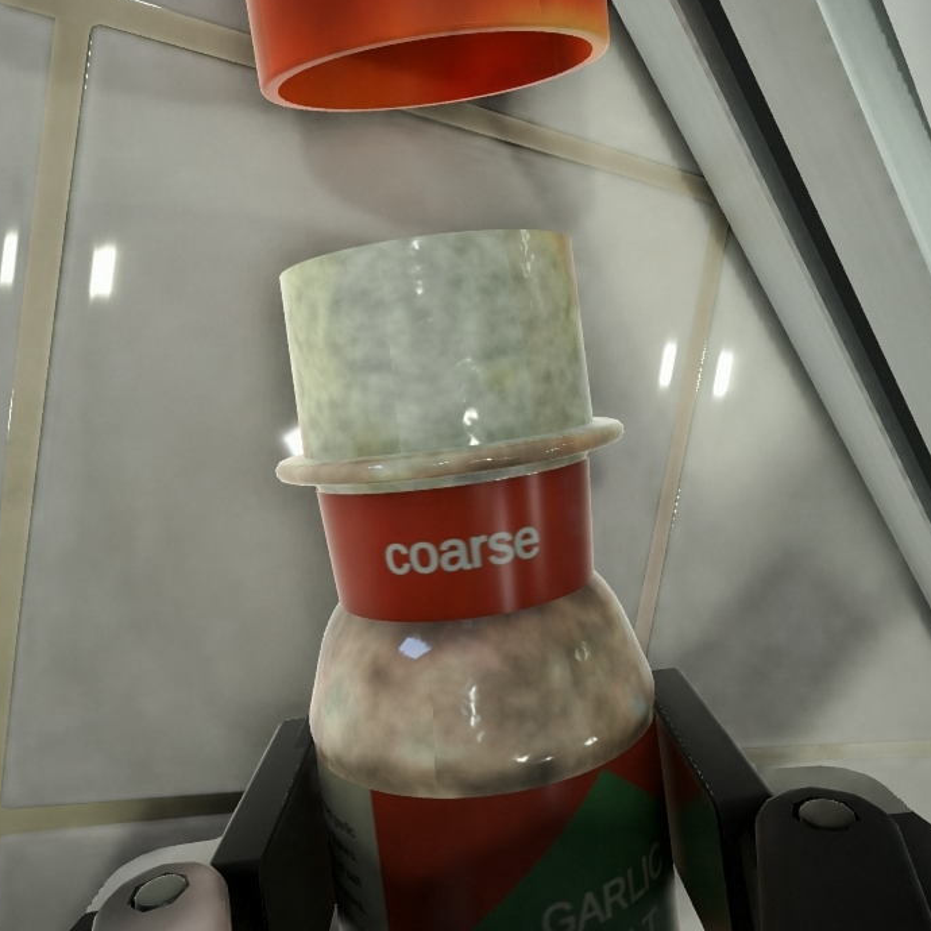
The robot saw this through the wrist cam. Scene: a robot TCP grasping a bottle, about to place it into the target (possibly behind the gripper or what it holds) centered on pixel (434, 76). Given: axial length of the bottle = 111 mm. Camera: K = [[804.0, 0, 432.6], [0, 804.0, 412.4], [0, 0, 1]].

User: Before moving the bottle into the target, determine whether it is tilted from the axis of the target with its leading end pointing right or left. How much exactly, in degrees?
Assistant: 0 deg
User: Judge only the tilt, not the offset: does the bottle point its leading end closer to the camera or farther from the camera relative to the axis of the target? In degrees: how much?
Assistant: Farther, 10 deg
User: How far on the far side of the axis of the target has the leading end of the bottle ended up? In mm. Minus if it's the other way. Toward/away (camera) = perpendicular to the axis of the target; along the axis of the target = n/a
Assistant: +0.5
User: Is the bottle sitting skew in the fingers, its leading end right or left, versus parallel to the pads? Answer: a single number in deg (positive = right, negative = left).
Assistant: +1
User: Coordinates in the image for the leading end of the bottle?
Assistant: [425, 263]
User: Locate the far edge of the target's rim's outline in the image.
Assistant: [435, 103]
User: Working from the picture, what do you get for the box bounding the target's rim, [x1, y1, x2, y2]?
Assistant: [277, 29, 591, 109]
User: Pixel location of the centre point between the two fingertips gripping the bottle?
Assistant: [488, 753]
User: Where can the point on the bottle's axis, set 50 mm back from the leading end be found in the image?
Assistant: [473, 639]
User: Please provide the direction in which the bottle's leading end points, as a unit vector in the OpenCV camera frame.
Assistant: [-0.13, -0.99, -0.03]
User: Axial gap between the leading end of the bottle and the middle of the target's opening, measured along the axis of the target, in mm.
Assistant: 22.5 mm
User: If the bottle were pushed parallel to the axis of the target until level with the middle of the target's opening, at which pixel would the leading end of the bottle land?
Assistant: [402, 81]
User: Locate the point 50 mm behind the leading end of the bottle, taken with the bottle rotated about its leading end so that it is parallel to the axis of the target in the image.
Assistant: [469, 615]
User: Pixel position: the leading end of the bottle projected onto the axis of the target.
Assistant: [456, 259]
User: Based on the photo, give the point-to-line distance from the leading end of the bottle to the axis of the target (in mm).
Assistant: 4.0 mm
